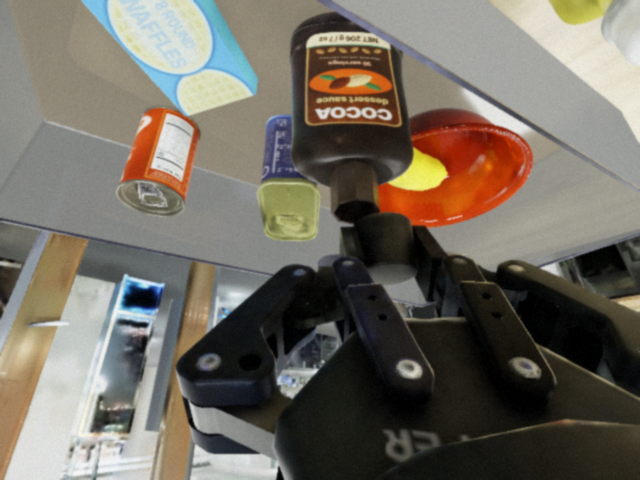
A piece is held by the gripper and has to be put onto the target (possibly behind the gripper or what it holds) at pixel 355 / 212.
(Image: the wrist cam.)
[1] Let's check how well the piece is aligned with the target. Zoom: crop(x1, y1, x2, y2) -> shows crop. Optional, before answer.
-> crop(310, 160, 490, 340)
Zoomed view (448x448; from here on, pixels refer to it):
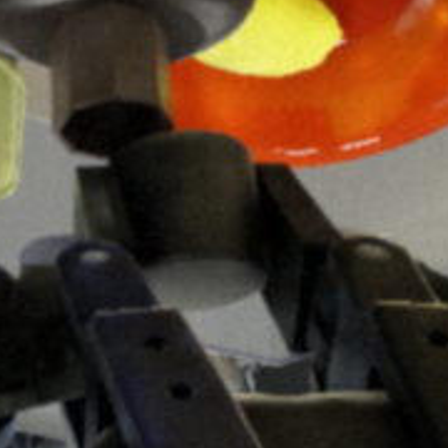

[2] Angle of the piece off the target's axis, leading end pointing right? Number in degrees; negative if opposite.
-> -0.8

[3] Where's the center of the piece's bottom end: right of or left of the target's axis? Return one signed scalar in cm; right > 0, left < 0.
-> 1.23

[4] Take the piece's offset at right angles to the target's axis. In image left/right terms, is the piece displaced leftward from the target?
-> No

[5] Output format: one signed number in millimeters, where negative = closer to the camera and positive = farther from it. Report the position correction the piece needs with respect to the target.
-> -4.1

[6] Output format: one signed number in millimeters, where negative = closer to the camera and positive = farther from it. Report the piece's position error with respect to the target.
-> 4.1

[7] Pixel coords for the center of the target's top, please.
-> x=113, y=130

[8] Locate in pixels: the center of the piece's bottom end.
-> x=176, y=168

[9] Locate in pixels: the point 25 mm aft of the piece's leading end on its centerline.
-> x=189, y=281

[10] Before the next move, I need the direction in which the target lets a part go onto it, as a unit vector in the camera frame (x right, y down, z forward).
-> [0.00, -0.89, 0.46]

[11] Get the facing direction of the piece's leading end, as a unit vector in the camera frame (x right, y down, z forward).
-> [-0.01, -0.89, 0.46]

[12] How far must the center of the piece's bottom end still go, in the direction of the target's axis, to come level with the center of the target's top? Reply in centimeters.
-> 0.78 cm

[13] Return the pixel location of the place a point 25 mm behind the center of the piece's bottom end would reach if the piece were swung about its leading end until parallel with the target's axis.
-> x=187, y=282
